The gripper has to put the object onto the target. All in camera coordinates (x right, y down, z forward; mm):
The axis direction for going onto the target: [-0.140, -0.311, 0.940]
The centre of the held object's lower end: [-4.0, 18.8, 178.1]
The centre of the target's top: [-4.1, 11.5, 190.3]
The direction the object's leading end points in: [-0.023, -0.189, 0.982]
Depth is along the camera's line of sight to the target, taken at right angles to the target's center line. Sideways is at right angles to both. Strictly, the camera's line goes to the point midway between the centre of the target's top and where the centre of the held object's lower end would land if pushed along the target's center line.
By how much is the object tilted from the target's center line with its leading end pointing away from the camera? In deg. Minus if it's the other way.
9

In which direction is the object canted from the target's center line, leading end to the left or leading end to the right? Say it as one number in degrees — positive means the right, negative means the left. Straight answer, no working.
4

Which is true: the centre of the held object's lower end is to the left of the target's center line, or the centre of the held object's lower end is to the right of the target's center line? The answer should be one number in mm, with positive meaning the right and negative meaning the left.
-2.5

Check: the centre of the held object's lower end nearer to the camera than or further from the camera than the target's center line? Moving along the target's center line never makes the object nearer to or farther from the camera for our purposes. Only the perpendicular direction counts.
Further
